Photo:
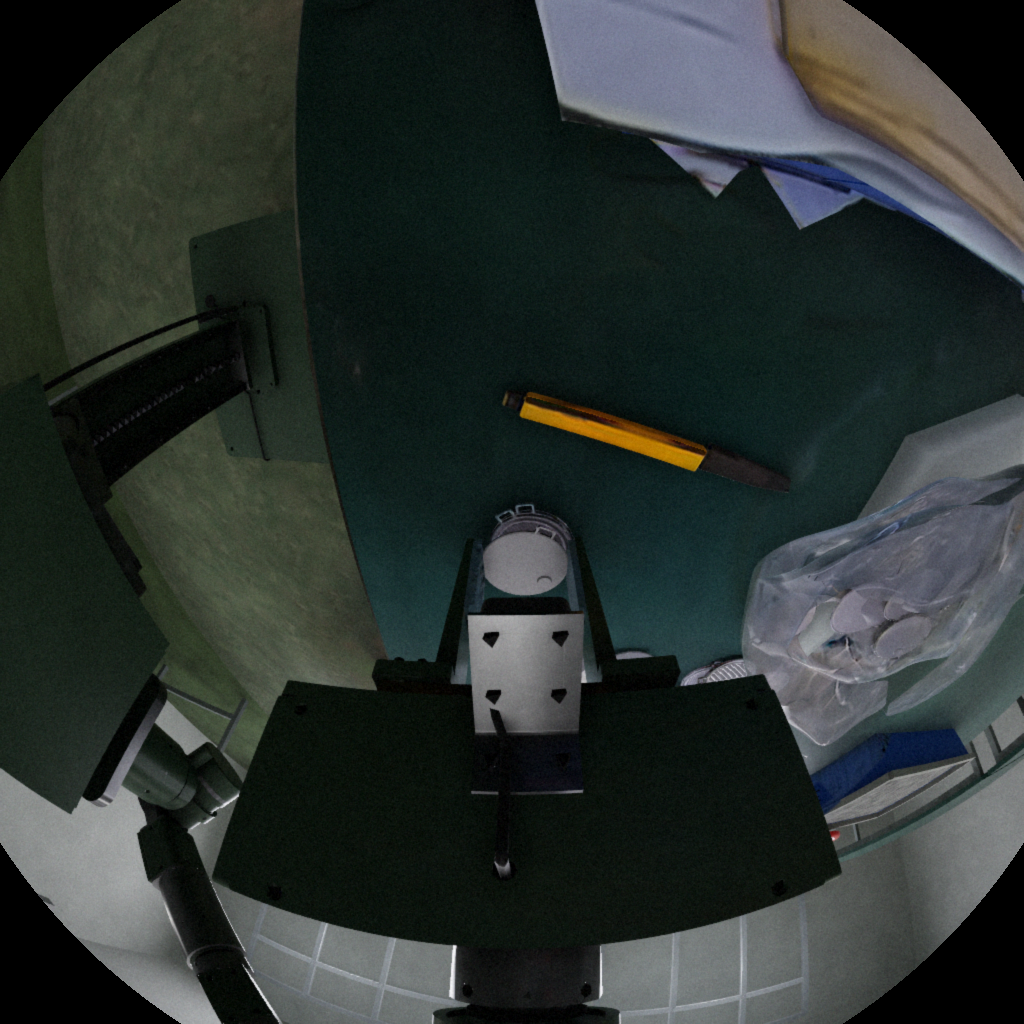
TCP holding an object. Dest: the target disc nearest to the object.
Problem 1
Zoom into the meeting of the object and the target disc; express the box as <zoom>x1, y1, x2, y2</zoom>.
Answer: <zoom>470, 450, 620, 600</zoom>
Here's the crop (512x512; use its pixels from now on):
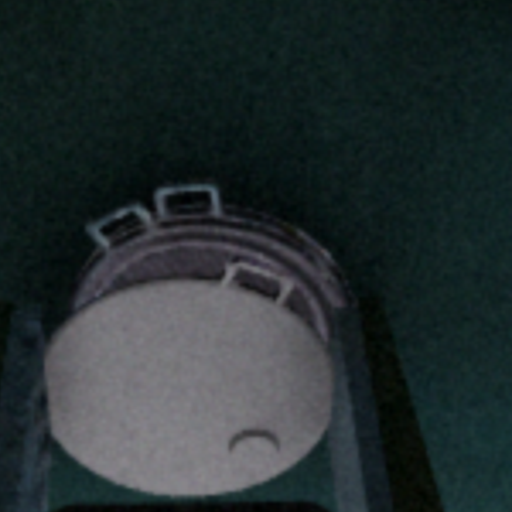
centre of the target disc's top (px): [200, 326]
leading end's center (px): [193, 377]
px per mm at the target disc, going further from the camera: 5.2
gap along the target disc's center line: 11.4 mm
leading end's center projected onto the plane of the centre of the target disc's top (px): [201, 326]
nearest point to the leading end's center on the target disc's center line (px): [192, 378]
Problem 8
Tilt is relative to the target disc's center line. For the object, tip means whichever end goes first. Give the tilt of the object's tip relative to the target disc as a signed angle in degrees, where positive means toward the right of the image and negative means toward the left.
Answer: -5°
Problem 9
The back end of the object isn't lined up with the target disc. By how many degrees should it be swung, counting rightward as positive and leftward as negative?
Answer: -5°
